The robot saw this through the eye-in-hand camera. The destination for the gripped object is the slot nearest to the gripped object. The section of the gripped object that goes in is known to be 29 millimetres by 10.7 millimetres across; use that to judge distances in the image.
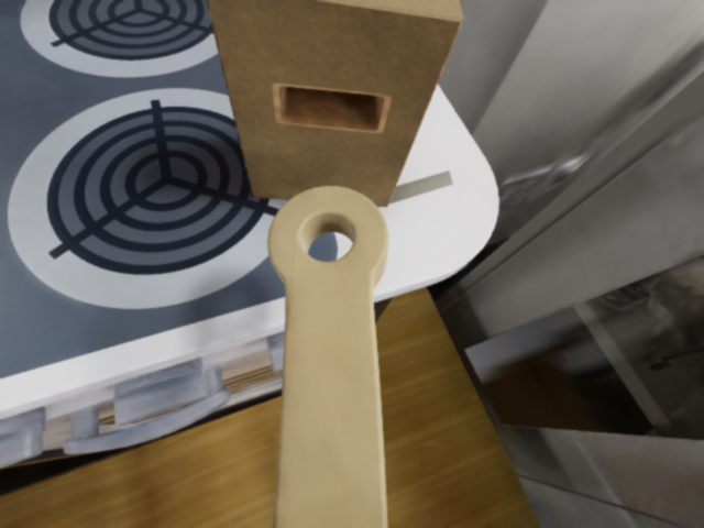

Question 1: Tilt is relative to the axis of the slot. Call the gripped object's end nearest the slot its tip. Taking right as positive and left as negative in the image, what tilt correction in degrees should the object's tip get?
2°

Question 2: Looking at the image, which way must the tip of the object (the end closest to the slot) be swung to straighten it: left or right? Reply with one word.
right

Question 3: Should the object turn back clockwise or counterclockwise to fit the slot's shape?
clockwise
